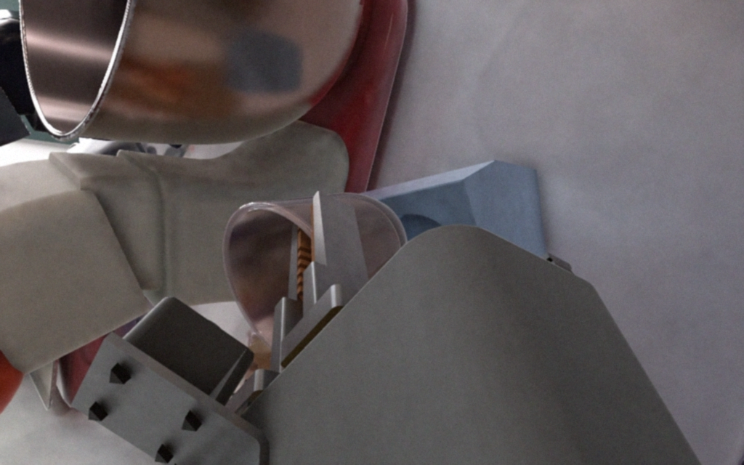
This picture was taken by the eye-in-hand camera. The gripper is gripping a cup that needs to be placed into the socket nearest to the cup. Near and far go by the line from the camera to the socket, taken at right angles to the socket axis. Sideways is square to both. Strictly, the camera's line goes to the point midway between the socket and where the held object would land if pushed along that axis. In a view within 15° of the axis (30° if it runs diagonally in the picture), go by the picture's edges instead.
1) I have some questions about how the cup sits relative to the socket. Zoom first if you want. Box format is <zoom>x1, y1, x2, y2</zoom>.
<zoom>210, 20, 530, 340</zoom>
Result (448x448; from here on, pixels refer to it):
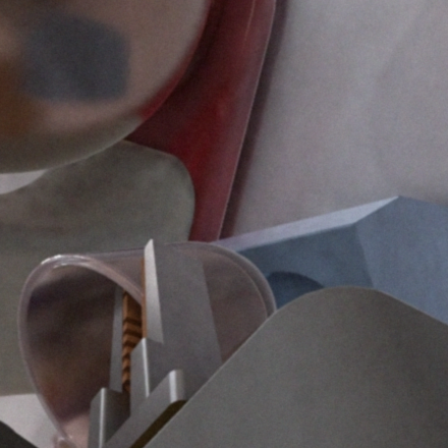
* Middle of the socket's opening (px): (294, 340)
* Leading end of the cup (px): (230, 302)
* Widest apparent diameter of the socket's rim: 148 px
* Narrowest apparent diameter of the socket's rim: 112 px
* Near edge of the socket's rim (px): (345, 309)
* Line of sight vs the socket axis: 40°
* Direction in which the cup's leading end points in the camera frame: [0.60, -0.34, 0.73]
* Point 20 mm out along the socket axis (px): (265, 363)
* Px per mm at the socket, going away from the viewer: 2.0
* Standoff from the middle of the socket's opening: 22.2 mm
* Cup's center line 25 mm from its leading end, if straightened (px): (184, 329)
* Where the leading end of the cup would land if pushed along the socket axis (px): (265, 281)

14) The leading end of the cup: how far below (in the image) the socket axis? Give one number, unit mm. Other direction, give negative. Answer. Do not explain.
-24.6

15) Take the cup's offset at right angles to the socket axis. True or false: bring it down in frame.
True

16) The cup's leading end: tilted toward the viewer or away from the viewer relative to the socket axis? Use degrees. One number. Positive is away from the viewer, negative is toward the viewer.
0
